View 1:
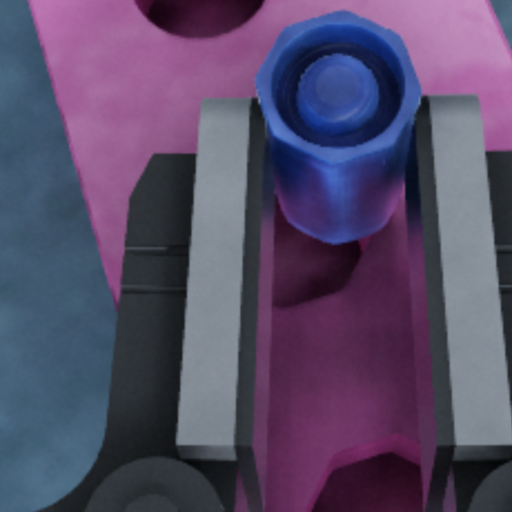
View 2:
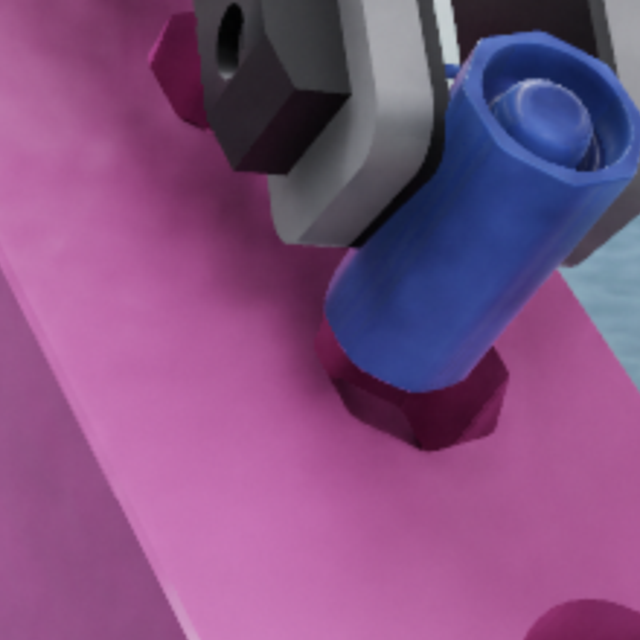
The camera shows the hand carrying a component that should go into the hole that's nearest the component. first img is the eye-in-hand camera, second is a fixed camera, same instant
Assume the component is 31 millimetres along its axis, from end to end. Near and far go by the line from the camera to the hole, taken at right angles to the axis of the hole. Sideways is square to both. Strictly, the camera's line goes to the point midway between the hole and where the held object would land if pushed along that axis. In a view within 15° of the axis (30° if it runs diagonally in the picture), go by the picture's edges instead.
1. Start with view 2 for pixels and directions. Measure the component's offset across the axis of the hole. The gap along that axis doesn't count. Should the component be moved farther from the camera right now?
Yes
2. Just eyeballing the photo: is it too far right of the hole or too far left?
It's too far left.
